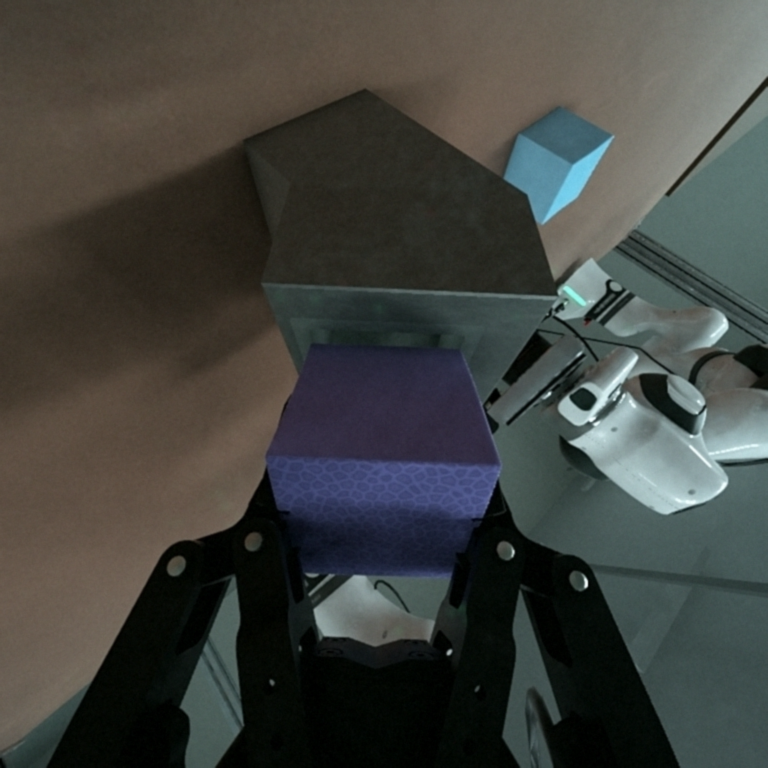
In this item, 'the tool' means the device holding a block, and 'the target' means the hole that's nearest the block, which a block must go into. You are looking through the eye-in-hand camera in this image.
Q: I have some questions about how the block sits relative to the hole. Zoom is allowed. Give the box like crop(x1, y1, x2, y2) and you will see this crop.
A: crop(240, 240, 610, 610)
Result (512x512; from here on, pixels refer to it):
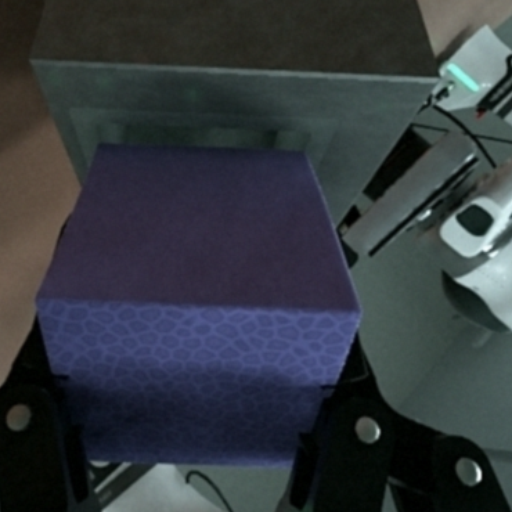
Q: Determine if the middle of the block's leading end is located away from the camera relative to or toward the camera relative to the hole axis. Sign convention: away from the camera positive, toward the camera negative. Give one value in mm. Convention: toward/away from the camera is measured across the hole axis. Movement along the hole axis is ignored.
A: 0
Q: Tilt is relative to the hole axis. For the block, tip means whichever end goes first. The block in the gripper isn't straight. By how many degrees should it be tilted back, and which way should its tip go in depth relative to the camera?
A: 26.4°, tip toward the camera
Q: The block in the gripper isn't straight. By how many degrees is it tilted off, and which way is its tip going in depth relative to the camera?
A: 26.4°, tip away from the camera
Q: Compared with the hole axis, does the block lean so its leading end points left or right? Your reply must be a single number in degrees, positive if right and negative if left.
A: -0.6
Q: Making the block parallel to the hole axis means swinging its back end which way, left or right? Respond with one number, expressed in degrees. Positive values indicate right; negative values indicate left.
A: -0.6
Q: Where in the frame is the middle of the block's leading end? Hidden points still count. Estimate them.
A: (198, 227)
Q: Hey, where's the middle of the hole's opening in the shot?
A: (200, 184)
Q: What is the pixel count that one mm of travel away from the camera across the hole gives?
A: 1.5
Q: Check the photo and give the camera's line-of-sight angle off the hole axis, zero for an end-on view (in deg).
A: 59.2
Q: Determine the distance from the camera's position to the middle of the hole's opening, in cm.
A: 15.3 cm
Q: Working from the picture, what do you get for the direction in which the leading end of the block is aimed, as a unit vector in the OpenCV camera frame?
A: [0.01, -0.57, 0.82]
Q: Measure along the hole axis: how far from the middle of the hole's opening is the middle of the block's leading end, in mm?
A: 17 mm
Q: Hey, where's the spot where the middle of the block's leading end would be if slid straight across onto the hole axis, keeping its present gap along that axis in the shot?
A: (198, 228)
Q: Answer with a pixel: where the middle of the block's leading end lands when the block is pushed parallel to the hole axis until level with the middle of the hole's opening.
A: (199, 183)
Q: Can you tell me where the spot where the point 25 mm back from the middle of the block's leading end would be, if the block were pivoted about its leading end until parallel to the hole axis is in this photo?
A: (195, 303)
